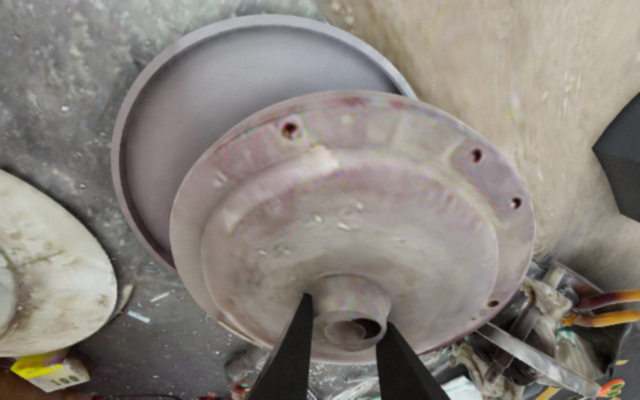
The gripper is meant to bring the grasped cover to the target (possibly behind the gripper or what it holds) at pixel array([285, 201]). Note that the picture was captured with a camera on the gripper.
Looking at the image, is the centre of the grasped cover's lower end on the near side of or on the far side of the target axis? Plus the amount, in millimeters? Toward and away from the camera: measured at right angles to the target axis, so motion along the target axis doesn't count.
Far side, 34.4 mm

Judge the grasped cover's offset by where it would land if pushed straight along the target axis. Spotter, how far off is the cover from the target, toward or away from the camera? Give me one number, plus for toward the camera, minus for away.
-34.4 mm

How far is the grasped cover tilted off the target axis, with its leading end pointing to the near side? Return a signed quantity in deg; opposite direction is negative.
3

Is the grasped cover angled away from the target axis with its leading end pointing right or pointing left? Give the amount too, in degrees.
Right, 10°

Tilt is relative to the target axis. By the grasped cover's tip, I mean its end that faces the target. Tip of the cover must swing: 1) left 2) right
1
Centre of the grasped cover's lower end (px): [342, 257]
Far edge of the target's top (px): [308, 303]
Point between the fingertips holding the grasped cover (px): [349, 311]
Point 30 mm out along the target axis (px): [286, 226]
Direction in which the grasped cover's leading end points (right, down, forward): [0.05, -0.54, 0.84]
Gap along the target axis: 25.0 mm
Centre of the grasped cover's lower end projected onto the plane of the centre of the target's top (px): [336, 234]
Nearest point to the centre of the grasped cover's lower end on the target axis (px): [286, 221]
